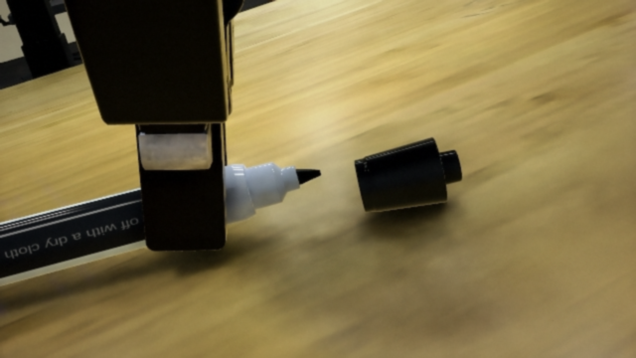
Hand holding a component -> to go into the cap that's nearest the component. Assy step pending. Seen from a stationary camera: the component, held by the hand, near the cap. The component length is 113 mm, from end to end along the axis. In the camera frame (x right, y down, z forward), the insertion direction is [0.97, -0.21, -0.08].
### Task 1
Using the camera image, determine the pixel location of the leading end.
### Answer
[320, 171]
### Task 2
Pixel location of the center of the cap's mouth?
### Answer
[359, 186]
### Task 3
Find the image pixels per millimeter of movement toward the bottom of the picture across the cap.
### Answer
3.5
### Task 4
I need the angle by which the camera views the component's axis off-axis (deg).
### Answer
90°
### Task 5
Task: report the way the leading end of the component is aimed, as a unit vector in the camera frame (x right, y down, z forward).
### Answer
[0.97, -0.25, -0.01]
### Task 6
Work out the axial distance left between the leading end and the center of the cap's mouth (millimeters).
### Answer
10.1 mm
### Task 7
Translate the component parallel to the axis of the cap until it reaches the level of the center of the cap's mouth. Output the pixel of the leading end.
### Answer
[354, 164]
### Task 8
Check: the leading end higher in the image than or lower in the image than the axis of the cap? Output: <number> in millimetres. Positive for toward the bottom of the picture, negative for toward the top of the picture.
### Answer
-6.5
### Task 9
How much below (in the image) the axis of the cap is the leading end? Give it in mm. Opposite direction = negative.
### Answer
-6.5
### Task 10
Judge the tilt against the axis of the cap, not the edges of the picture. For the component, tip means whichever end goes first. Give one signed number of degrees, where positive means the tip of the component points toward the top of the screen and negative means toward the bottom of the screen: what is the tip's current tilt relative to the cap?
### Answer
2
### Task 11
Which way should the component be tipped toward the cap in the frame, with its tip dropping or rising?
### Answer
dropping
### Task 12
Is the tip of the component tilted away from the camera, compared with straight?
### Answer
Yes
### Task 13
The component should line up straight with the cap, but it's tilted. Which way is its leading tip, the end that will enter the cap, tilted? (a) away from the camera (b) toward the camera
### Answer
a
